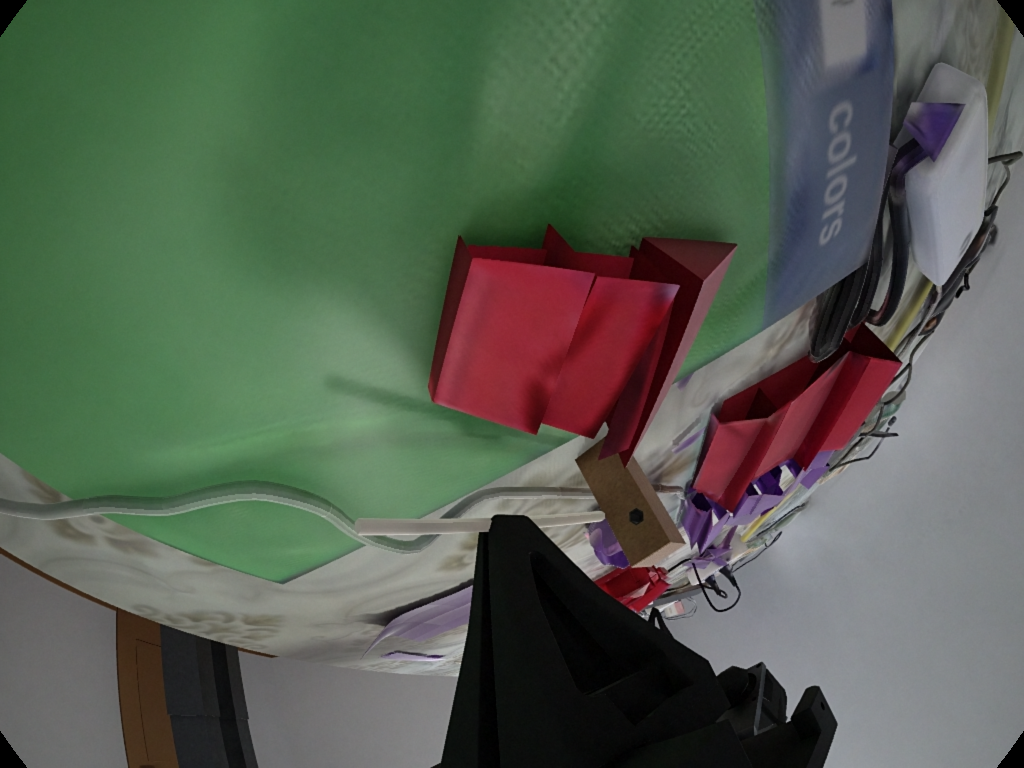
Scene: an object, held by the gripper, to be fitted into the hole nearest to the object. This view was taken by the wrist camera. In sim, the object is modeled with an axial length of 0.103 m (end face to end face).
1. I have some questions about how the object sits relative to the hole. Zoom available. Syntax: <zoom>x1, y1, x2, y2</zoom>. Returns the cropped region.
<zoom>560, 460, 670, 570</zoom>
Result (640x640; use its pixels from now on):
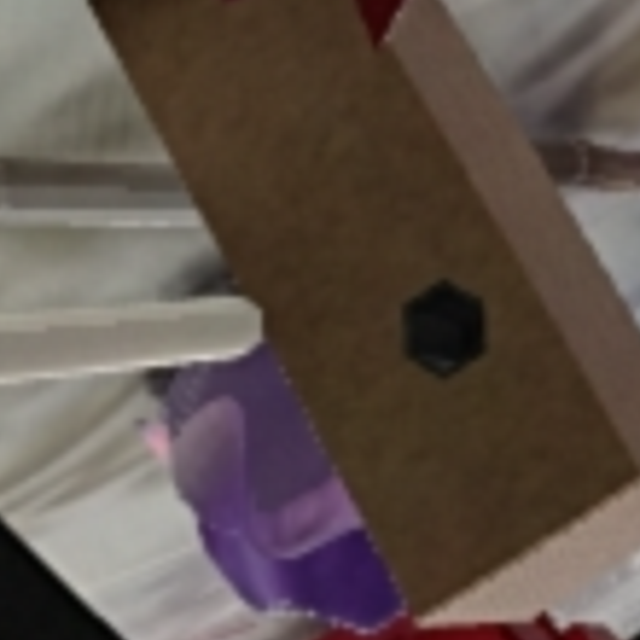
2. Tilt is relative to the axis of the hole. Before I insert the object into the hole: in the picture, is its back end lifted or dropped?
Dropped
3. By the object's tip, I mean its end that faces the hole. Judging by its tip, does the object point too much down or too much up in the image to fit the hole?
up
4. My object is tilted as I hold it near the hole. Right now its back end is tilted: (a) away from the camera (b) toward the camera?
a
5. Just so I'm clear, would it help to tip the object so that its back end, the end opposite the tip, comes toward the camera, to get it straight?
Yes
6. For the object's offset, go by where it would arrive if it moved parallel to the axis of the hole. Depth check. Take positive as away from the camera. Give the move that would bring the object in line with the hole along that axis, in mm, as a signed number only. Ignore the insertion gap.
-9
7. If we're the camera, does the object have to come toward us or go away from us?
toward us
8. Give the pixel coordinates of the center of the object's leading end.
(242, 325)
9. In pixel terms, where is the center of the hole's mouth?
(444, 329)
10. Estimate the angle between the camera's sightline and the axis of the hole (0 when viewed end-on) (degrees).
21
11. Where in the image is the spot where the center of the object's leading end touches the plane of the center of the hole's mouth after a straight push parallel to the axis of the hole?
(323, 343)
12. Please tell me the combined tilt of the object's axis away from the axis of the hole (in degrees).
12
